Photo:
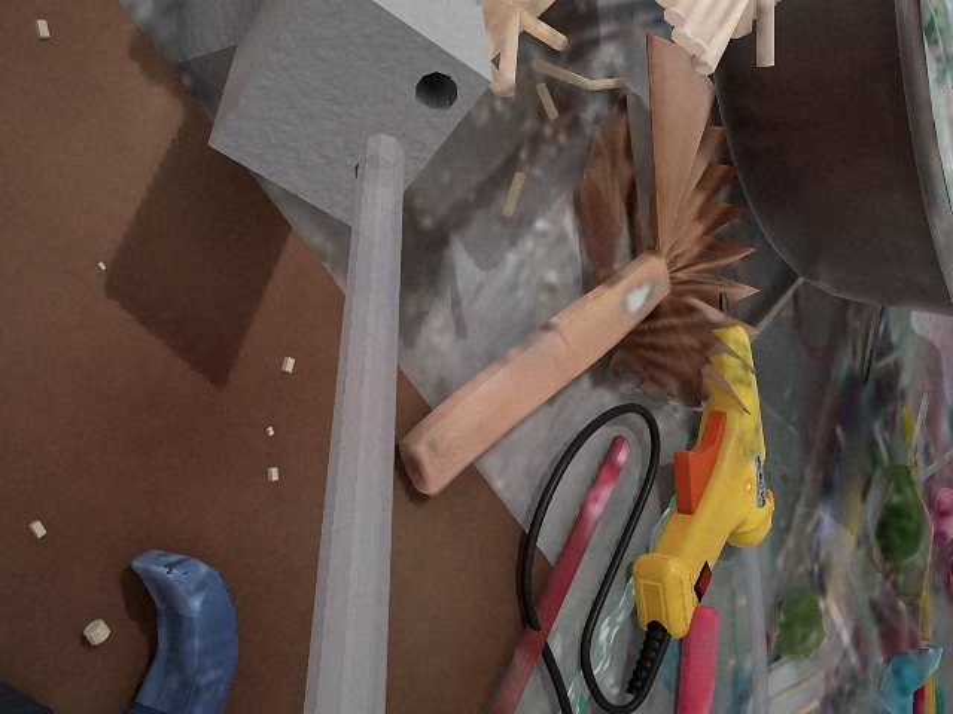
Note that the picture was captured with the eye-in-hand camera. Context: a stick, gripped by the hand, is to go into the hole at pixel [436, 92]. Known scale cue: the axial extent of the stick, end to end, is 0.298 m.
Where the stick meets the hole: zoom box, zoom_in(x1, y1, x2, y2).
zoom_in(150, 0, 540, 390)
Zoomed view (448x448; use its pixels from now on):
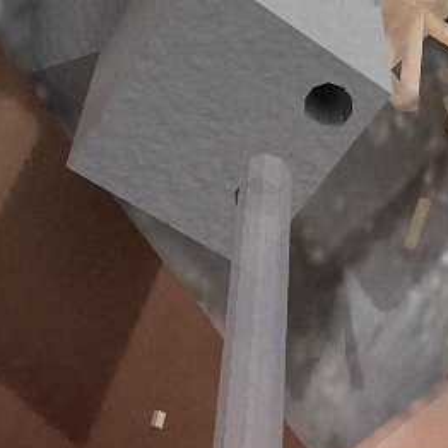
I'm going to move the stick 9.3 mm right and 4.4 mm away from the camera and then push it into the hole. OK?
Yes. It's already straight, so go ahead.
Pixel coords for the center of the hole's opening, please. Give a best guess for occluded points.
(328,106)
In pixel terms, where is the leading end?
(266,175)
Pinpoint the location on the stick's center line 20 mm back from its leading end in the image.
(261,255)
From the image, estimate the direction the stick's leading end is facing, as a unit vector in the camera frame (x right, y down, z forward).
[-0.04, -0.65, 0.76]
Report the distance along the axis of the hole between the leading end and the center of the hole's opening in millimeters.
30.4 mm
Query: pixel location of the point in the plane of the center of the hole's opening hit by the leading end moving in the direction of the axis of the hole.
(269,79)
